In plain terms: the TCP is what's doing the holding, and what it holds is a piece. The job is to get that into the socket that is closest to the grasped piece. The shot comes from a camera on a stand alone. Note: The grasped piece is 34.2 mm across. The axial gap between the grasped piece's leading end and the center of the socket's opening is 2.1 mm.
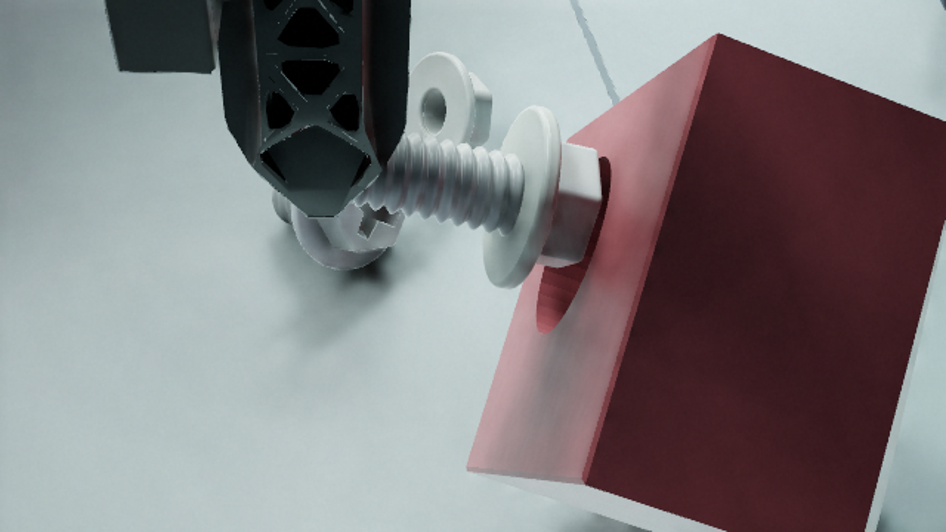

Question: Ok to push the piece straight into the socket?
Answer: No. Swing the piece's rear end 8° up in the image and 7° away from the camera, pivoting on its leading end. Shift the piece 6.7 mm down in the image and 6.1 mm away from the camera. Then guide it straight in.

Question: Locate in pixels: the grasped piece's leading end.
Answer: [581, 210]

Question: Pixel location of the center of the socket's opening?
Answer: [572, 245]

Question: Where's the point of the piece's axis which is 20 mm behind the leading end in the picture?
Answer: [479, 189]

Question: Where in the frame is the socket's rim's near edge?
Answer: [593, 254]

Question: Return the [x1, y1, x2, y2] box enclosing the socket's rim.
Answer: [535, 156, 611, 334]

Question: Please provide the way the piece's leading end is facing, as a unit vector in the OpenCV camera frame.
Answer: [0.94, 0.18, 0.27]

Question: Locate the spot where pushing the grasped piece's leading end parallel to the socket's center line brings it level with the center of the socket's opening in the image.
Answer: [591, 214]
